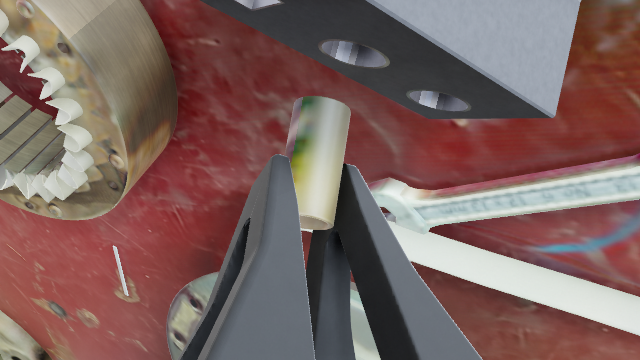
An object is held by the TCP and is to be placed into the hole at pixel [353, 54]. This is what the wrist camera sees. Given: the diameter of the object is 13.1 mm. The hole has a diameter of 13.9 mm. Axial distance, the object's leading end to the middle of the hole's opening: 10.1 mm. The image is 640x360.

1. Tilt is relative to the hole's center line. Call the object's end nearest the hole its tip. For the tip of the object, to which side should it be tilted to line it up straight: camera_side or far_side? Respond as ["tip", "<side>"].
["tip", "camera_side"]
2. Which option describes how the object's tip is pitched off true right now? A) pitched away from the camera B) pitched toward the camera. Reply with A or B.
A
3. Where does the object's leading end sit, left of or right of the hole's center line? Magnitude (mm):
left, 3.6 mm
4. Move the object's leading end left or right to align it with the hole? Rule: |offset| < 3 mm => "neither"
right
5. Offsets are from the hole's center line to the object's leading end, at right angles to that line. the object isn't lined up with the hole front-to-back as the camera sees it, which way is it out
back, away from the camera
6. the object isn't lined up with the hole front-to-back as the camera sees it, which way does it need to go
forward, toward the camera
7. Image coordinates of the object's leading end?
[322, 108]
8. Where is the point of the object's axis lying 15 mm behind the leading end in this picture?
[312, 169]
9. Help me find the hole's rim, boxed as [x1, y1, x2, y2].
[321, 40, 385, 67]
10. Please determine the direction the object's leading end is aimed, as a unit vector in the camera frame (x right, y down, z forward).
[0.15, -0.94, 0.29]
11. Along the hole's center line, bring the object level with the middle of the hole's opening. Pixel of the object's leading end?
[333, 66]
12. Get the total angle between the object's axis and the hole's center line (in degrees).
11.3 degrees
